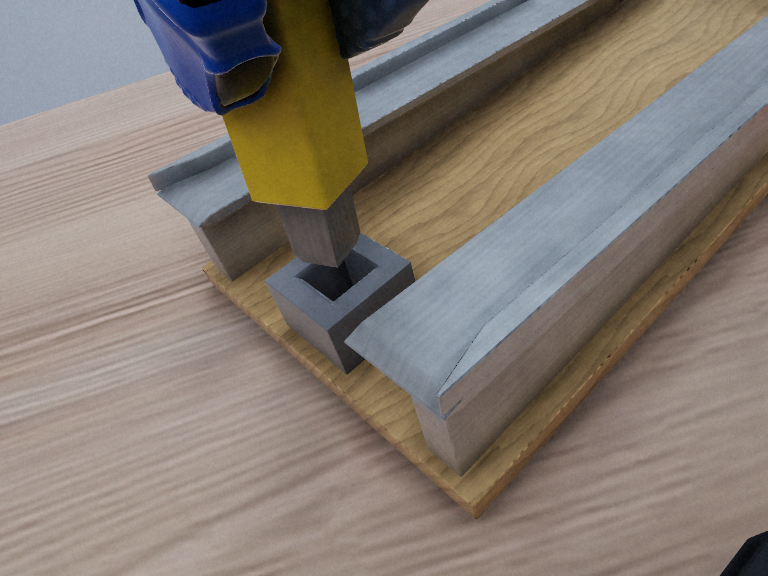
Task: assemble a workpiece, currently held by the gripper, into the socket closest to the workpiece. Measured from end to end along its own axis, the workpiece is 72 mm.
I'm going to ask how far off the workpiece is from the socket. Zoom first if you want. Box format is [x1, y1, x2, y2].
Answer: [160, 110, 490, 440]
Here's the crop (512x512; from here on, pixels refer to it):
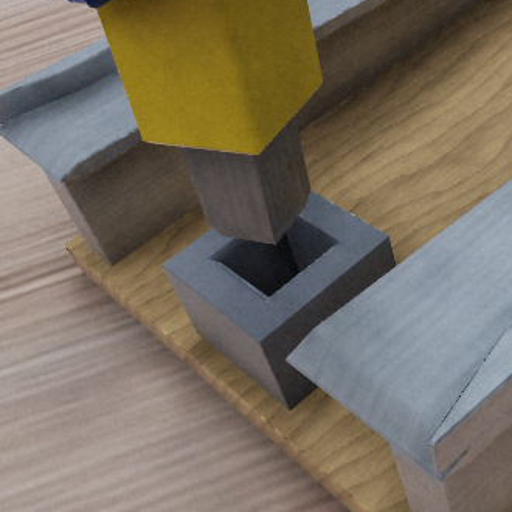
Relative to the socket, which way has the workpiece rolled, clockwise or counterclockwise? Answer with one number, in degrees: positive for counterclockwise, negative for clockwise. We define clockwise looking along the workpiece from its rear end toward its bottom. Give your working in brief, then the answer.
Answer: Across its bottom, its midline runs from [234, 217] to [294, 226]
Matched to the socket, that would run from [243, 209] to [285, 235]
So it's rolled about 24° counterclockwise
=> 24
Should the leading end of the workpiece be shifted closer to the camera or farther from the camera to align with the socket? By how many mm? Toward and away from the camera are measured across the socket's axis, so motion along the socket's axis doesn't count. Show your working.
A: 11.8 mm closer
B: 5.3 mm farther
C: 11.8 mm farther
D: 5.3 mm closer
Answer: Bottom at [263, 222], socket at [272, 250]
Gap along the axis ≈ 10.5 mm
Pushed straight in, it lands at [282, 269]
Its miss has a component of 21.7 px closer to the camera
Scale that way ≈ 4.07 px/mm
Offset = 21.7 / 4.07 = 5.3 mm
=> B
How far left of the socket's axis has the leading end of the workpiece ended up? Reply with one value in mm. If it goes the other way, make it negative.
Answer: -0.3
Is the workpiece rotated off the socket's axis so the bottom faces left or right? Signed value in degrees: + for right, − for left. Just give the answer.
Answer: -5
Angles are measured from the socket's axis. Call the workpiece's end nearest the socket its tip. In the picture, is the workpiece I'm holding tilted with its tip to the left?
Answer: Yes
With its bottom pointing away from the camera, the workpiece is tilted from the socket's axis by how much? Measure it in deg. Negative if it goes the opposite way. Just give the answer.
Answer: -5
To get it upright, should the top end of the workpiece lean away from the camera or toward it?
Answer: toward
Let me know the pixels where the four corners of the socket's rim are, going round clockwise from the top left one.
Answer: [211, 258], [278, 207], [335, 242], [265, 297]
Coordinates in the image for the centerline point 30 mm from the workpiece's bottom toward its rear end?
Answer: [214, 39]
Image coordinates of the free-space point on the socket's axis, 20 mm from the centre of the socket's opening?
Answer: [236, 155]
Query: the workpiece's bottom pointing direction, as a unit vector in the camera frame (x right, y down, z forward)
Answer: [0.16, 0.76, 0.63]
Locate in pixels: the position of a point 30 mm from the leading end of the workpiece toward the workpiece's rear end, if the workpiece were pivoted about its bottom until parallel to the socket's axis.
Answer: [198, 53]
